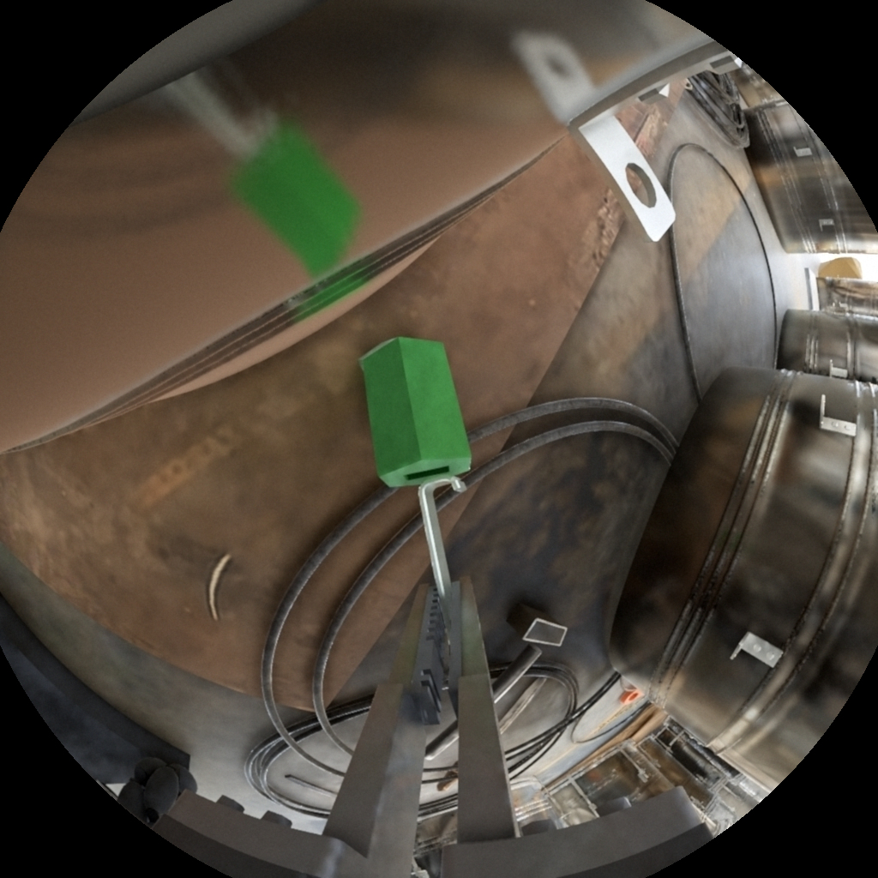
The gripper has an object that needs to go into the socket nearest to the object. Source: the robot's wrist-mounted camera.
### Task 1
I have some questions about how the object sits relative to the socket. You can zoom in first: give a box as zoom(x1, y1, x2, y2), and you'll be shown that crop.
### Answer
zoom(360, 440, 530, 610)
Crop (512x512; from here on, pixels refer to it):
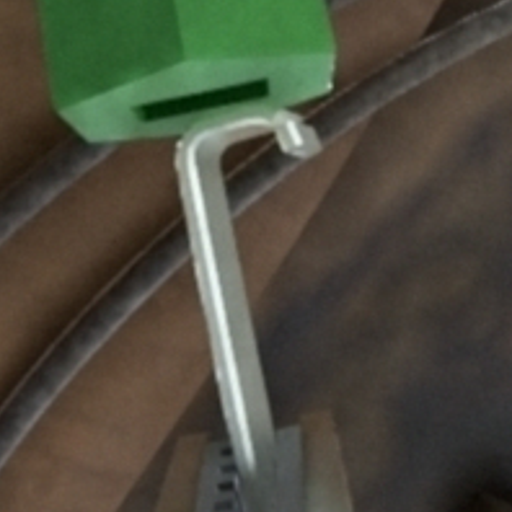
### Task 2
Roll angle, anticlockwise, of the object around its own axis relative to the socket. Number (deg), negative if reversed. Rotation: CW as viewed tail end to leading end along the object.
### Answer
20
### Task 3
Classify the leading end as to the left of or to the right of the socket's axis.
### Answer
Right
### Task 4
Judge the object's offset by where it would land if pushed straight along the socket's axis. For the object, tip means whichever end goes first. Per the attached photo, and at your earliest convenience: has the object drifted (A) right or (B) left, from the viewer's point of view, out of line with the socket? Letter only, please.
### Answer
A
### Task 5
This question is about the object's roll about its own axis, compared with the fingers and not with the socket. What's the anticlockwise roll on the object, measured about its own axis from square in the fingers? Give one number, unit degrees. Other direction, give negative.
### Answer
16
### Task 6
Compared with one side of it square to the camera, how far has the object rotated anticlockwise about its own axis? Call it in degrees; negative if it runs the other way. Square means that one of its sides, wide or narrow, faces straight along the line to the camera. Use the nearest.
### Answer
20
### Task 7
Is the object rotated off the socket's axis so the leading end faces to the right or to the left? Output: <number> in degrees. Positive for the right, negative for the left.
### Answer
0
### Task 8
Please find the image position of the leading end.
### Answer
x=240, y=114
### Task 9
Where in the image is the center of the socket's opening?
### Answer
x=202, y=101
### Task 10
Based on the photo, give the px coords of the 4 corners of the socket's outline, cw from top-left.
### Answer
x=128, y=106, x=268, y=77, x=270, y=96, x=140, y=123
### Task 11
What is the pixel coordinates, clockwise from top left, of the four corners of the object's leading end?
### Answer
x=178, y=123, x=276, y=95, x=300, y=105, x=208, y=131
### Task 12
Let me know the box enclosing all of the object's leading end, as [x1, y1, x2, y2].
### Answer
[178, 95, 300, 131]
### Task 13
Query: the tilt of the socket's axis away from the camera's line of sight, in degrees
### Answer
76 degrees
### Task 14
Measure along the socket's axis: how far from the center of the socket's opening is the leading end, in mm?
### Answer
2 mm
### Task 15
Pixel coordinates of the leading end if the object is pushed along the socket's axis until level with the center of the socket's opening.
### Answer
x=236, y=95
